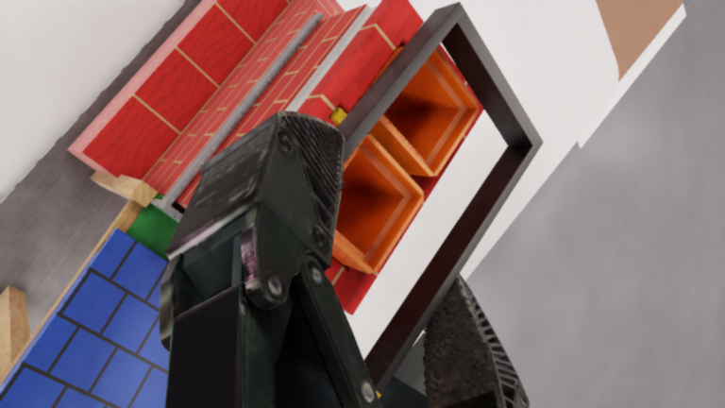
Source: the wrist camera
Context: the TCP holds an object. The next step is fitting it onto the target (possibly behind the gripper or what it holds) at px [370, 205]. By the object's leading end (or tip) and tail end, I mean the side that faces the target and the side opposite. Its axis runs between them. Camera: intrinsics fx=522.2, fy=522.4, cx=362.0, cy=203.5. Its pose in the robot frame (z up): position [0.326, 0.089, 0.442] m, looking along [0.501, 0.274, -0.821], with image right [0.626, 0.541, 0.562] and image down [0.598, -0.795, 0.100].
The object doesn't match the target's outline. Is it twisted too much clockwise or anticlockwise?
clockwise
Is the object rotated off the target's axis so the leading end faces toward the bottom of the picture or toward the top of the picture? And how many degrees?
1° down
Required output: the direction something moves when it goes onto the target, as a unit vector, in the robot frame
[0.00, 0.00, -1.00]
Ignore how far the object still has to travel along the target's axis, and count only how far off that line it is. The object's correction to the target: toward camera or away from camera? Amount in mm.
Toward camera, 4.5 mm.
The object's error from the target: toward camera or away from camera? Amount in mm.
Away from camera, 4.5 mm.
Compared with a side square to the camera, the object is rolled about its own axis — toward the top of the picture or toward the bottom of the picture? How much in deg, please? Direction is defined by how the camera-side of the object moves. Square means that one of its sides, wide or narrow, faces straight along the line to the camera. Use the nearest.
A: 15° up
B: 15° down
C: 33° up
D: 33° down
C
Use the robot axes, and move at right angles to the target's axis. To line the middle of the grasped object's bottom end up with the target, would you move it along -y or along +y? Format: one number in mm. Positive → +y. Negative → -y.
0.7
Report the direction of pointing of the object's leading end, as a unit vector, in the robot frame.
[0.00, -0.02, -1.00]
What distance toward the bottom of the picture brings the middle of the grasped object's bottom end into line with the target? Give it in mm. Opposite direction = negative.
-3.2
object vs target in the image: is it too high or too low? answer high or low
low
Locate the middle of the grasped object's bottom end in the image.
(381, 215)
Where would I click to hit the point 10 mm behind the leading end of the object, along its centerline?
(397, 218)
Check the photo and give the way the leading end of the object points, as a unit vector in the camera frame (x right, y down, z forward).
[-0.57, -0.08, 0.82]
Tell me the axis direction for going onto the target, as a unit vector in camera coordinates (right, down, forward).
[-0.56, -0.10, 0.82]
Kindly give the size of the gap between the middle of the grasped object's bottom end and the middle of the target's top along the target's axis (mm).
2.3
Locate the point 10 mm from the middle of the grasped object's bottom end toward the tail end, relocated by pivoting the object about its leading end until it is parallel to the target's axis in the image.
(397, 218)
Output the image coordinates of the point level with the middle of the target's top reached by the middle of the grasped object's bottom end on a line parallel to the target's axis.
(377, 214)
